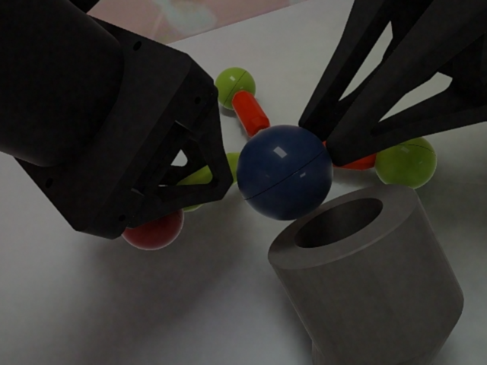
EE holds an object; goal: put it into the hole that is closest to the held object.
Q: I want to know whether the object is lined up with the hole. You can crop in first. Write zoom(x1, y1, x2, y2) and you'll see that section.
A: zoom(220, 70, 470, 320)
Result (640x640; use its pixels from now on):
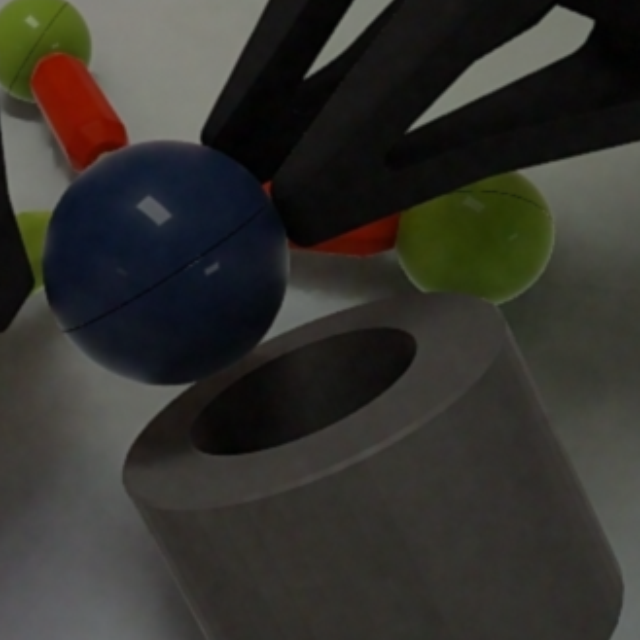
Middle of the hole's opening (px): [298, 388]
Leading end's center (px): [229, 364]
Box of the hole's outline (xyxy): [190, 327, 416, 455]
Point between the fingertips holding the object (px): [247, 195]
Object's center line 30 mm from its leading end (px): [115, 188]
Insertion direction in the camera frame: [0.47, 0.87, 0.14]
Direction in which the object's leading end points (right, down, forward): [0.55, 0.83, 0.07]
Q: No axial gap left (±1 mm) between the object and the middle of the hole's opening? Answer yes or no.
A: No
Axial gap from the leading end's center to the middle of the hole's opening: 8.7 mm
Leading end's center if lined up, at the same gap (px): [272, 336]
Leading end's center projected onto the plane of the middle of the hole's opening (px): [255, 415]
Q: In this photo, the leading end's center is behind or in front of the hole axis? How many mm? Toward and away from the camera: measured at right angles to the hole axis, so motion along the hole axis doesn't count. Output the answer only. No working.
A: In front, 2.9 mm
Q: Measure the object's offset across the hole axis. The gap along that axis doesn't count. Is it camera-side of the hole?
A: Yes.
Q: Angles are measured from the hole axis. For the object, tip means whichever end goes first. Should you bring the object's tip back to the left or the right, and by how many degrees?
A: The left, 6°
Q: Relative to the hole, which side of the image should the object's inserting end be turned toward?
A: Left
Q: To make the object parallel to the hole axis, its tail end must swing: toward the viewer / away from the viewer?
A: Toward
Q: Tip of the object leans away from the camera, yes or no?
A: No
